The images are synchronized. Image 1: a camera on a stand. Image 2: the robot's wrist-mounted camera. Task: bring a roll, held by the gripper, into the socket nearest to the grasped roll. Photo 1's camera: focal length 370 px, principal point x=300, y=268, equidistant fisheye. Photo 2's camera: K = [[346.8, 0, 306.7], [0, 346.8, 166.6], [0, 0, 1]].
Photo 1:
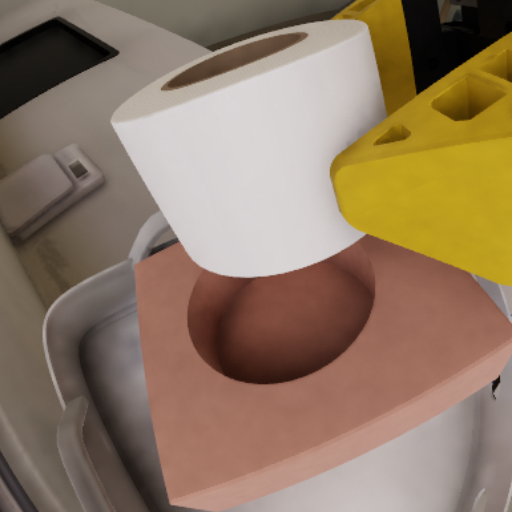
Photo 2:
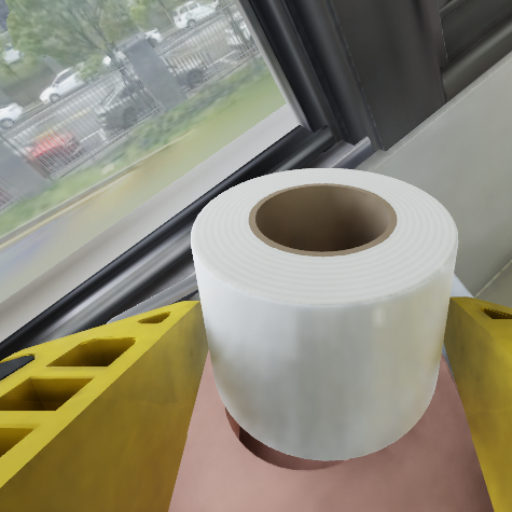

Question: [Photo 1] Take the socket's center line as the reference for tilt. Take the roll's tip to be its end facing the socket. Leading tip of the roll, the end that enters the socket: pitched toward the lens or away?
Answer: Toward the lens
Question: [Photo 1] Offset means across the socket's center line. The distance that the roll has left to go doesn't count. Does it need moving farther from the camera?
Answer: No.
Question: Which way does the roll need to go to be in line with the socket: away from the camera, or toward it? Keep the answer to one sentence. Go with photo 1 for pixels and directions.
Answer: It needs to go toward the camera.
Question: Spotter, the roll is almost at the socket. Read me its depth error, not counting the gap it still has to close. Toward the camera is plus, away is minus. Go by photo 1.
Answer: -7.7 mm
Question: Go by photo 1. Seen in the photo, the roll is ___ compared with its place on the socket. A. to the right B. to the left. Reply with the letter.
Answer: A
